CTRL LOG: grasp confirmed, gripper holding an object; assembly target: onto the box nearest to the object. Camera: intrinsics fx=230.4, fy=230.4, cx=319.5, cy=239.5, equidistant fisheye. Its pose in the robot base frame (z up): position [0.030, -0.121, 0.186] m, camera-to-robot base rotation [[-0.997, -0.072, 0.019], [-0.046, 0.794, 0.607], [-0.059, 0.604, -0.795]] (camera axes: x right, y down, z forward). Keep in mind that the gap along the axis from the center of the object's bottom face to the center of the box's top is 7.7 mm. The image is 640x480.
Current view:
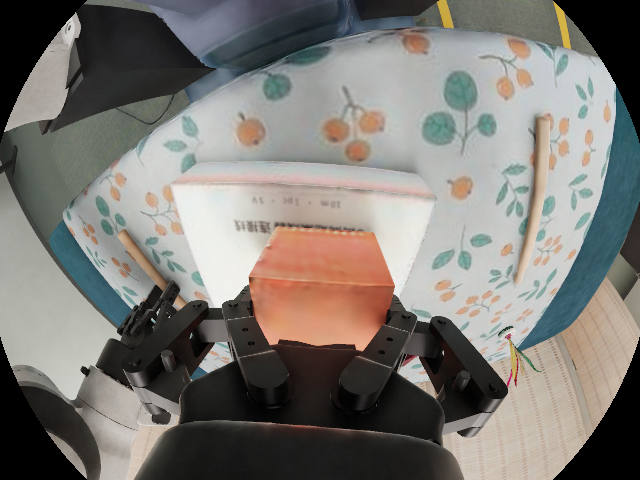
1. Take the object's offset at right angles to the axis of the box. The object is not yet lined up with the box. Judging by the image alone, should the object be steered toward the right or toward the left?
Toward the left

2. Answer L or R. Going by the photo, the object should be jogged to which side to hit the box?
L

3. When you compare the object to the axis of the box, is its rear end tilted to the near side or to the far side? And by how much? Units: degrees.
Near side, 12 degrees

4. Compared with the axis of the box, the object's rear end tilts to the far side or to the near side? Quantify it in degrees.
Near side, 12 degrees

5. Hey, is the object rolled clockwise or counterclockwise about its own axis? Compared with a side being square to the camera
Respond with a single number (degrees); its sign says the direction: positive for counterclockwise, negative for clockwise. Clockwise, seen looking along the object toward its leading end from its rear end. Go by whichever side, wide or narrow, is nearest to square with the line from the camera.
0

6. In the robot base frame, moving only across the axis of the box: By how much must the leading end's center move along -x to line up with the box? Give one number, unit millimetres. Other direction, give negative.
-22.6

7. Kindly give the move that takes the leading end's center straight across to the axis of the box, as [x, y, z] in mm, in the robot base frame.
[22.6, 16.9, 0.0]

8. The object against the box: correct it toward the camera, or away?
away

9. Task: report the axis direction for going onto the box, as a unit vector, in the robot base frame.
[0.00, 0.00, -1.00]

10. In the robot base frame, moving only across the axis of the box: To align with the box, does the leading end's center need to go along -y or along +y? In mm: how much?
+y, 16.9 mm

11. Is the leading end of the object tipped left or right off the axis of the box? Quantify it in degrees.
Right, 1 degree

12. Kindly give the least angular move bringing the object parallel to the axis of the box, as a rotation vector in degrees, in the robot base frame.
[-12, 0, 0]
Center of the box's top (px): (296, 273)
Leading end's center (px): (323, 268)
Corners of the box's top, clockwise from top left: (169, 183), (439, 198), (386, 328), (216, 312)
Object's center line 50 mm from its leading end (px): (319, 311)
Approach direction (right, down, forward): [0.06, -0.60, 0.79]
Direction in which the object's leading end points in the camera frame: [0.05, -0.43, 0.90]
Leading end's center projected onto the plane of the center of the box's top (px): (323, 261)
